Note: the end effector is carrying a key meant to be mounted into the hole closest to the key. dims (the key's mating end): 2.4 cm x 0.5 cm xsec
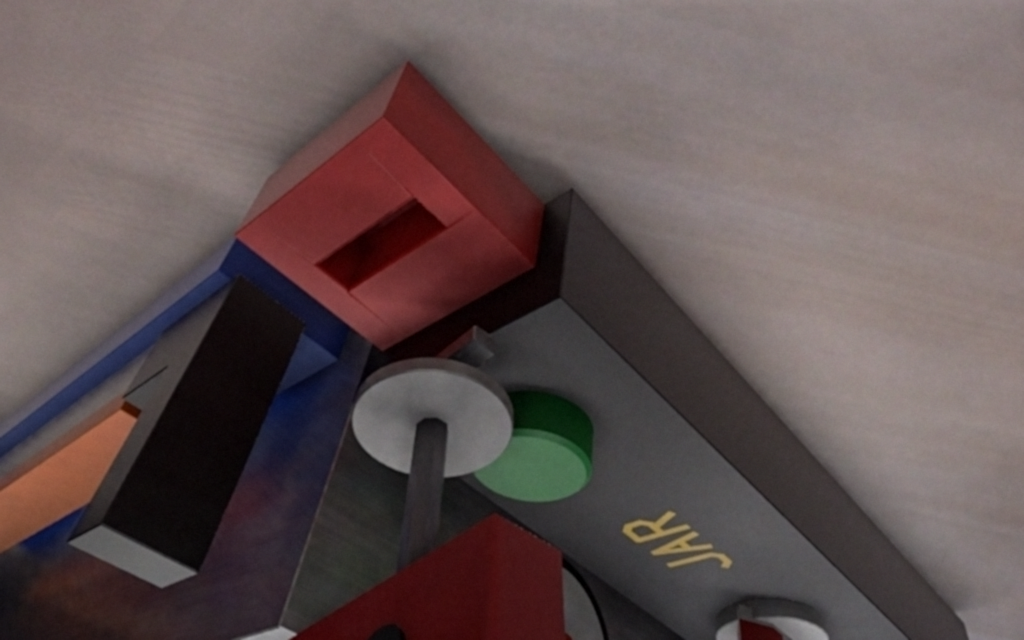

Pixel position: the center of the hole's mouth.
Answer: (378, 247)
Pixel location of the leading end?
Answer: (439, 362)
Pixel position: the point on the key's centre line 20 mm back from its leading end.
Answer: (429, 452)
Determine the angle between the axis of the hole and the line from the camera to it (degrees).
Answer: 43°
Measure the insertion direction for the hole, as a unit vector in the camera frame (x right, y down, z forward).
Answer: [0.12, -0.71, 0.69]
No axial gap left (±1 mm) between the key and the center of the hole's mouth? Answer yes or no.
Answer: no
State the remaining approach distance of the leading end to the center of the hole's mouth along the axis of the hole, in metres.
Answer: 0.0175 m
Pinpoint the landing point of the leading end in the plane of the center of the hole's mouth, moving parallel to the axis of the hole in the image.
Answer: (456, 294)
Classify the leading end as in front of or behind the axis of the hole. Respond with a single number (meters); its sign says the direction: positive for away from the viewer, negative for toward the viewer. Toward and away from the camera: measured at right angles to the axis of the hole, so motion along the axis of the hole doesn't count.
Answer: 0.0056
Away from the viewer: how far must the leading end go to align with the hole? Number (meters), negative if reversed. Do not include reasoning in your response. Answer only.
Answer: -0.0056
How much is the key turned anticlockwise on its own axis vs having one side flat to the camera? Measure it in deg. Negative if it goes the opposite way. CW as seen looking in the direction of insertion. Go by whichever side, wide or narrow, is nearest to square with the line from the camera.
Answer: -36
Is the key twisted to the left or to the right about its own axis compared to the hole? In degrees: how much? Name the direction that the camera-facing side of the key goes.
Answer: left, 6°
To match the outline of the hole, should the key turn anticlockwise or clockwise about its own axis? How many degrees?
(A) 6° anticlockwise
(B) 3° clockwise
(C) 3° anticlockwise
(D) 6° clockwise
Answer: D
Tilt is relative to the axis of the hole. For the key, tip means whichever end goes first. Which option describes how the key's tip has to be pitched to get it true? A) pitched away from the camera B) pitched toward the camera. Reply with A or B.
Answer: B
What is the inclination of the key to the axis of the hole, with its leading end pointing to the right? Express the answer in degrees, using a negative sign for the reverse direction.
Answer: -5
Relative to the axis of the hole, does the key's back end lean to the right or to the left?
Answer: right
